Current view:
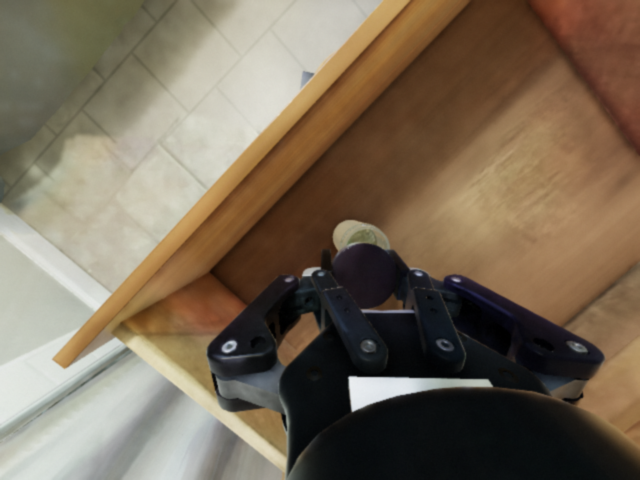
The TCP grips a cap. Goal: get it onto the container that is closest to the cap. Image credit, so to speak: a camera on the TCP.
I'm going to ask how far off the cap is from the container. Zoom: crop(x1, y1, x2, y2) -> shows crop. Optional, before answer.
crop(290, 190, 420, 320)
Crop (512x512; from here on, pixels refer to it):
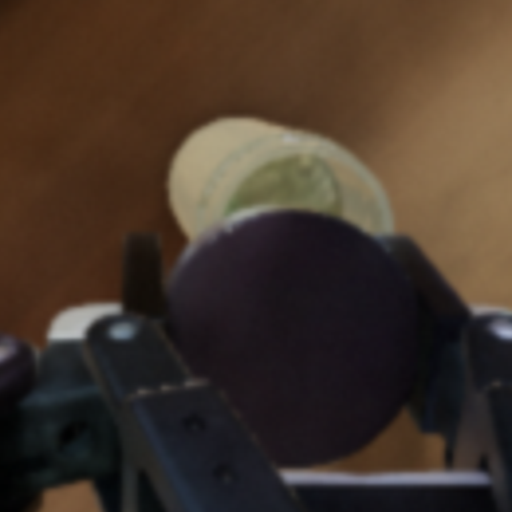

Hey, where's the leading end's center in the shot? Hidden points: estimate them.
(278, 326)

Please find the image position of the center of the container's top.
(302, 236)

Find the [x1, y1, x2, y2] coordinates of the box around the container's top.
[209, 143, 394, 326]

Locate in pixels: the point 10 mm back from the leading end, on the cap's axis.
(289, 338)

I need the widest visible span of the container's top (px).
188

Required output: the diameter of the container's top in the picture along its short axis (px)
177

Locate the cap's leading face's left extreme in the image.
(156, 326)

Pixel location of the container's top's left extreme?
(208, 236)

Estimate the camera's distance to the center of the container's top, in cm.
17.8 cm

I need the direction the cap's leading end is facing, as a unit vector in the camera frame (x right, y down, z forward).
[0.01, -0.05, 1.00]

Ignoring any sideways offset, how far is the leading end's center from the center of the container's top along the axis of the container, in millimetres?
Unclear from this far: about 9 to 27 mm. A closer look would help.

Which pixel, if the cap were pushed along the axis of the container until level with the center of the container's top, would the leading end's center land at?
(254, 292)

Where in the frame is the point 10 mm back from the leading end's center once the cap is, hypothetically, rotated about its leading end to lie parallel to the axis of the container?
(290, 343)

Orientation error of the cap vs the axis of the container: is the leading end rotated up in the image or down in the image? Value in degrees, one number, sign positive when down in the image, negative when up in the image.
5

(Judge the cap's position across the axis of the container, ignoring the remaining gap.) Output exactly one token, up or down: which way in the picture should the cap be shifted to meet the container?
up
